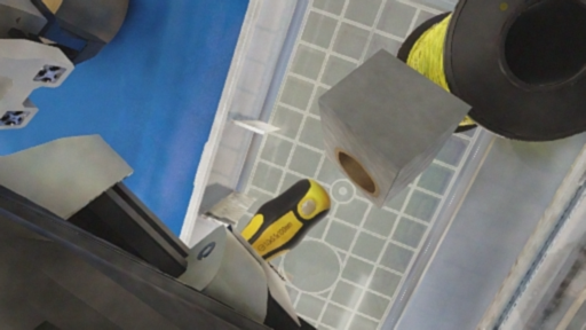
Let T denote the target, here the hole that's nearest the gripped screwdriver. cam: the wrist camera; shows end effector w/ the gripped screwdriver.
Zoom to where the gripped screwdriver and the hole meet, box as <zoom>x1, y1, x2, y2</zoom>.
<zoom>220, 130, 390, 300</zoom>
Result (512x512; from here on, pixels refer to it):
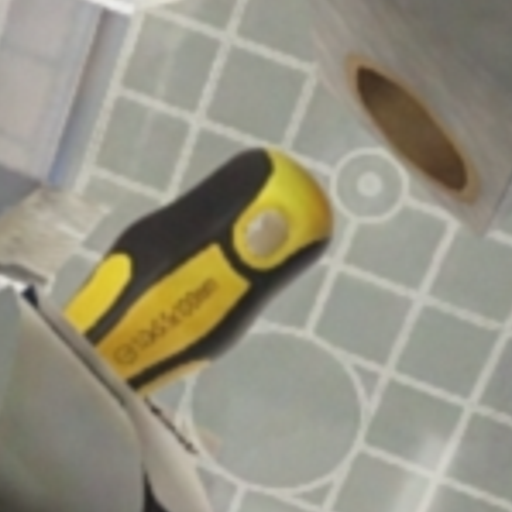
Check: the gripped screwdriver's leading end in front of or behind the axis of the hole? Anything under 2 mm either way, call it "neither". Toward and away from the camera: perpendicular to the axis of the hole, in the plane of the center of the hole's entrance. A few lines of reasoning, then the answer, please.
Leading end at (312, 177), hole at (408, 129)
Gap along the axis ≈ 15.6 mm
Pushed straight in, it lands at (375, 124)
Its miss has a component of 21.2 px away from the viewer
Scale that way ≈ 1.58 px/mm
Offset = 21.2 / 1.58 = 13.4 mm
Answer: Behind
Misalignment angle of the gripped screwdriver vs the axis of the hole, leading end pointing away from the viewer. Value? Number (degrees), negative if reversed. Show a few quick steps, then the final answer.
If it were straight, the gripped screwdriver would be seen about 80° from end-on
It's seen about 81° from end-on
Its back end leans 81 - 80 = 1° away from the viewer, so its leading end points toward the viewer
Answer: -1
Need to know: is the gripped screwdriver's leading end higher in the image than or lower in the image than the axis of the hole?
Higher
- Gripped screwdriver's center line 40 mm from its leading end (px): (140, 320)
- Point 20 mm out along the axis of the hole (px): (319, 205)
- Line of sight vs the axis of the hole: 73°
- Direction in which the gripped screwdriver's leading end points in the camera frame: [0.77, -0.62, 0.13]
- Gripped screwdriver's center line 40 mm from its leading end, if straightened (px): (141, 322)
